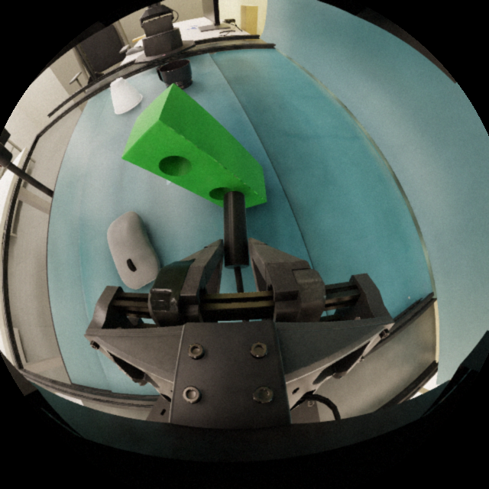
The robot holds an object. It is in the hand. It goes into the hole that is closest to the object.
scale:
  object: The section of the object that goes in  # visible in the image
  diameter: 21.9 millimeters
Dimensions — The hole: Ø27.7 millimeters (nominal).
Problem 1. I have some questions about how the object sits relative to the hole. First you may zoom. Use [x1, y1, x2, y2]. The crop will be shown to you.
[170, 160, 280, 270]
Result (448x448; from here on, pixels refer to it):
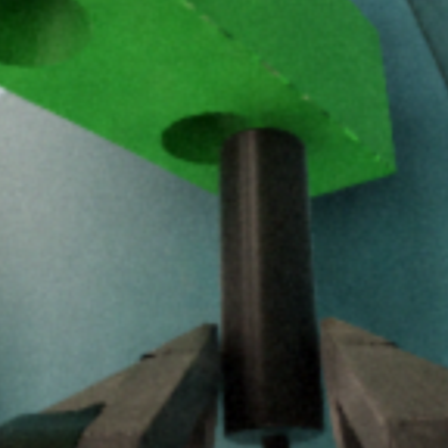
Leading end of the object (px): (262, 150)
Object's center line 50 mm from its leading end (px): (269, 340)
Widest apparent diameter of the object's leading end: 88 px
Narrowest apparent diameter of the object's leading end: 47 px
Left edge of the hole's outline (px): (160, 142)
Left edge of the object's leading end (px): (218, 151)
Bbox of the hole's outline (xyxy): [160, 112, 269, 164]
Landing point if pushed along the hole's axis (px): (261, 136)
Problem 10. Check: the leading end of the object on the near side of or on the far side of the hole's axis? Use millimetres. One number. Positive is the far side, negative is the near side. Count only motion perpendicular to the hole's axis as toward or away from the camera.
-1
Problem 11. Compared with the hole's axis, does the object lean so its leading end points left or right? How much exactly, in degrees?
Right, 1°
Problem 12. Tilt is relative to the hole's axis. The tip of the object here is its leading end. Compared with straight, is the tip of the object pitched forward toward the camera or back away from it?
The tip is pitched back away from the camera.
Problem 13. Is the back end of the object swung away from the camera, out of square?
No
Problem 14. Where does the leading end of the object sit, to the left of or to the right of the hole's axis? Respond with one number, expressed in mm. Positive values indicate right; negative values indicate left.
12
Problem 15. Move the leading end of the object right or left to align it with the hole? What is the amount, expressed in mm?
Left, 12 mm
